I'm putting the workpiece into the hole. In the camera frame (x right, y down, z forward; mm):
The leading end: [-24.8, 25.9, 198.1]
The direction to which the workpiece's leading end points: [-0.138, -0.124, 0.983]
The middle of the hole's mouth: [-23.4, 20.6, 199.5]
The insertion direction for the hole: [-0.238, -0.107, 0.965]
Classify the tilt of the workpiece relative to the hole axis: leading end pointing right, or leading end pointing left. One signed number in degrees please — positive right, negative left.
6
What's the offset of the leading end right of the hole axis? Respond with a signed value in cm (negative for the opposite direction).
-0.18
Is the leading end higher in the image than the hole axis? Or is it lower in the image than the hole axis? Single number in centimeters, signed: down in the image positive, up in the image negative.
0.52
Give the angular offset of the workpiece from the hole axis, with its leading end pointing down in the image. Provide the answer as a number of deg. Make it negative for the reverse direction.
-1
